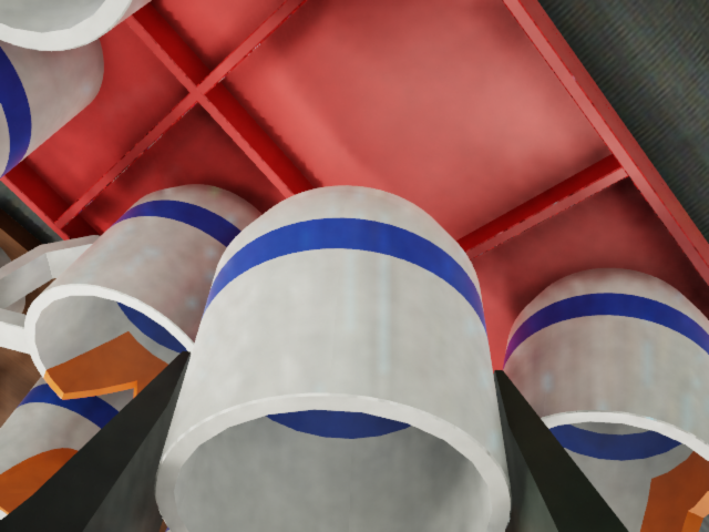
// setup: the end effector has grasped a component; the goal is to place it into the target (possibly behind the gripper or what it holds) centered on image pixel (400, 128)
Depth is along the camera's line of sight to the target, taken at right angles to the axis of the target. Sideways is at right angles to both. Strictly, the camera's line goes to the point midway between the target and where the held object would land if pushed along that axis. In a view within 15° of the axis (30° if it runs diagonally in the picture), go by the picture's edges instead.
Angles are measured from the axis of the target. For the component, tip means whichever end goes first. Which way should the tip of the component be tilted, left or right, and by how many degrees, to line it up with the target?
Right, 14 degrees
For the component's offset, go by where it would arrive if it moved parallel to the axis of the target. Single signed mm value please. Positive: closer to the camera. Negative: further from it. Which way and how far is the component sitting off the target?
-17.4
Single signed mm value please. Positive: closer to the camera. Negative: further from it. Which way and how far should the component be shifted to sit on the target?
17.4
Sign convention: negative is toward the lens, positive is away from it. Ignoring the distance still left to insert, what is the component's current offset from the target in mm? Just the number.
17.4
